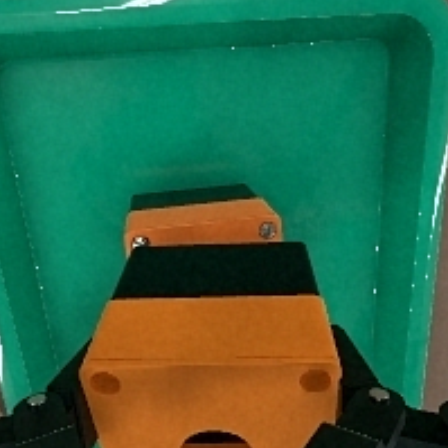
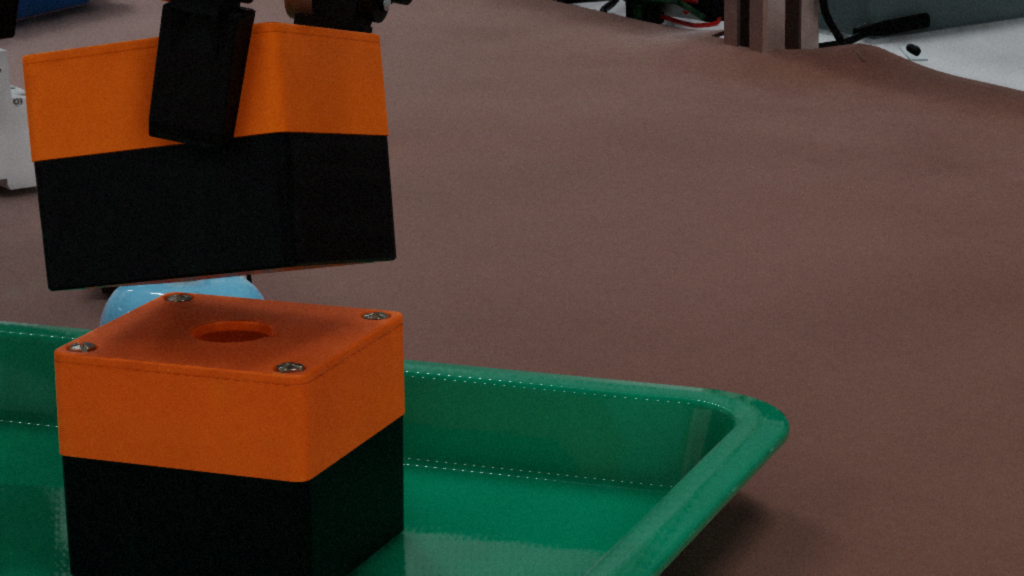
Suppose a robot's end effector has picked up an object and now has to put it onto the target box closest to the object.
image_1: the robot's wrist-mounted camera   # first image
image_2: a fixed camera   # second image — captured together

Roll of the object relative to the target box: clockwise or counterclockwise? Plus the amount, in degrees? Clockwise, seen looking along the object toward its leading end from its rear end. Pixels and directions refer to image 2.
0°
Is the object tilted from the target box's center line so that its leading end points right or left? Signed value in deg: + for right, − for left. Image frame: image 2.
3
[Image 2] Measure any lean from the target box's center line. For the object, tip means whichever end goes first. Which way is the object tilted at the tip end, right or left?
Right
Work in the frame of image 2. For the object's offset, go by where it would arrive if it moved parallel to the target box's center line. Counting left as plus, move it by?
-1 mm
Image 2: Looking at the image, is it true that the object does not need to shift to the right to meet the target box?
No
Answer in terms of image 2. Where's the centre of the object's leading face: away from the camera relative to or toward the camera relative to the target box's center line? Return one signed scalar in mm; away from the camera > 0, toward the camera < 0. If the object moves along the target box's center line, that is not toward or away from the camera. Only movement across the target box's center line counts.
-3
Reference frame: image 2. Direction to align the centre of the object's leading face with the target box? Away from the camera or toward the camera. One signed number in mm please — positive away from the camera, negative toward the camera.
3
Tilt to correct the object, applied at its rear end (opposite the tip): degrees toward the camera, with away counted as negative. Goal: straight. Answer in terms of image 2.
15°
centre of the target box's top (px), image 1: [210, 300]
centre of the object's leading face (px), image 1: [222, 316]
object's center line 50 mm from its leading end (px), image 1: [218, 414]
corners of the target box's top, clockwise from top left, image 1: [122, 231], [282, 213], [284, 357], [143, 379]
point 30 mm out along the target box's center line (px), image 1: [220, 334]
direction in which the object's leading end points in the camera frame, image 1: [0.04, -0.49, 0.87]
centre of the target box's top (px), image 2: [231, 331]
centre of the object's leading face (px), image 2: [226, 275]
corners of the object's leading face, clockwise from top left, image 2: [43, 291], [293, 266], [400, 259], [166, 283]
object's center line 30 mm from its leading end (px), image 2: [216, 168]
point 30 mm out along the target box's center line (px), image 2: [227, 227]
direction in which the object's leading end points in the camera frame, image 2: [0.09, 1.00, 0.00]
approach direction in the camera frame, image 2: [0.01, 0.97, 0.25]
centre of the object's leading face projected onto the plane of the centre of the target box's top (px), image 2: [228, 333]
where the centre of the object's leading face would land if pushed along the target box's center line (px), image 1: [216, 298]
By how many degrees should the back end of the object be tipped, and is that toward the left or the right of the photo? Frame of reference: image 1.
14°, toward the right.
